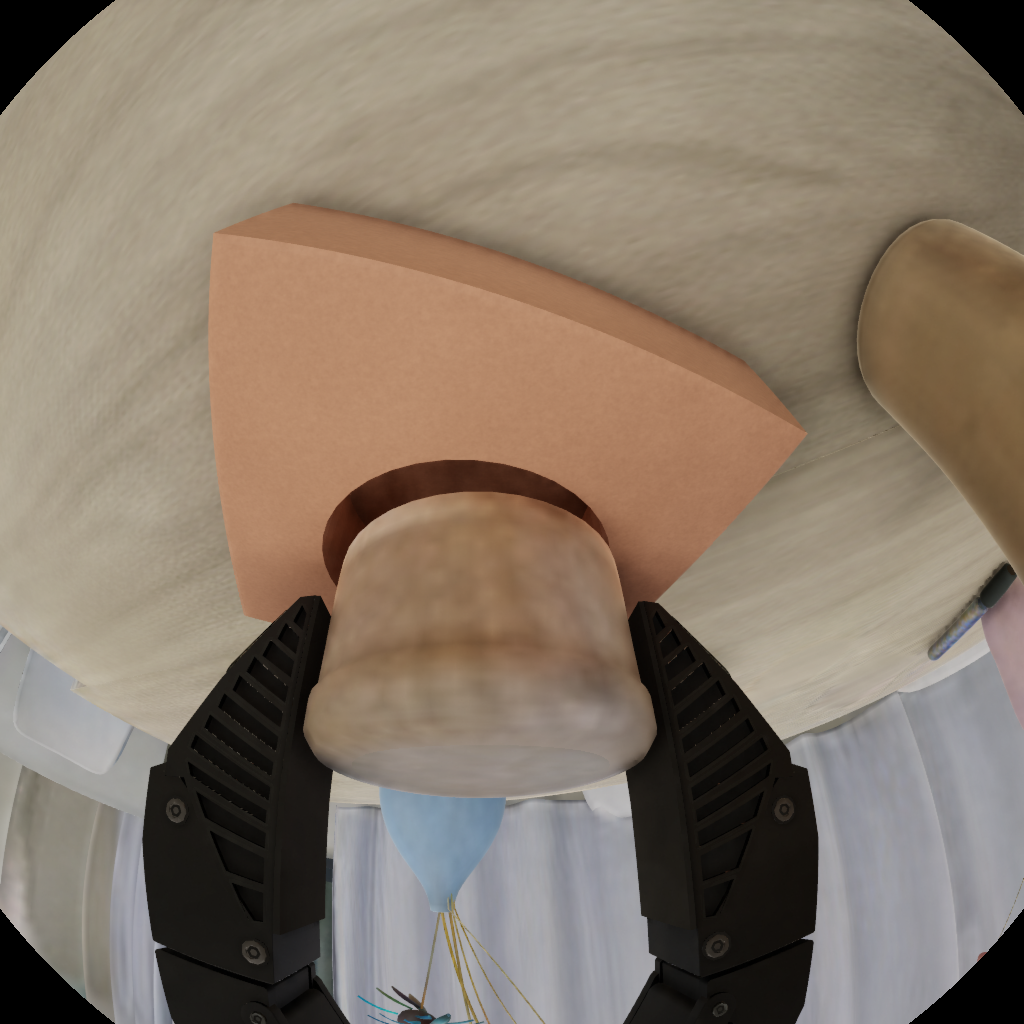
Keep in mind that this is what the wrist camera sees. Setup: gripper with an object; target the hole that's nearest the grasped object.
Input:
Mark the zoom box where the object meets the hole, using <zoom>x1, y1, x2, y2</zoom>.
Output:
<zoom>60, 290, 690, 920</zoom>
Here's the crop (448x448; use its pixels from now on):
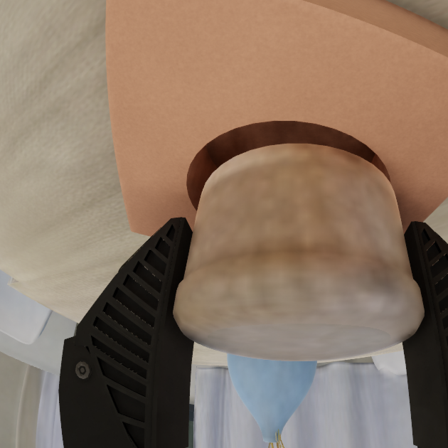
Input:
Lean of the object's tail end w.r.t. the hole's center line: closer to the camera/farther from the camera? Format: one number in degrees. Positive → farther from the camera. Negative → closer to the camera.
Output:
-1.0
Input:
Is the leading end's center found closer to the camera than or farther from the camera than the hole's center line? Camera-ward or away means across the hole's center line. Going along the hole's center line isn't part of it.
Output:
Farther
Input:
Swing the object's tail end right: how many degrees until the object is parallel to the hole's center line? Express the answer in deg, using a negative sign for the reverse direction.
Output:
-0.4
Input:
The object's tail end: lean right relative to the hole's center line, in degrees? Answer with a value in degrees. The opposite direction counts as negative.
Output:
+0.4
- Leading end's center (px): (298, 214)
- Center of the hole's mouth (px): (288, 202)
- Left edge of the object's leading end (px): (203, 210)
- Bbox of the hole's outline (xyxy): [186, 121, 390, 250]
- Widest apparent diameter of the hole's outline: 205 px
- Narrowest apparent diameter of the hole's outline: 129 px
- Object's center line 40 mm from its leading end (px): (299, 333)
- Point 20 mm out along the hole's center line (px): (286, 256)
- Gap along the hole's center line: 2 mm
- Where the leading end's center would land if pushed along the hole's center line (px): (298, 209)
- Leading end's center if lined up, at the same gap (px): (287, 207)
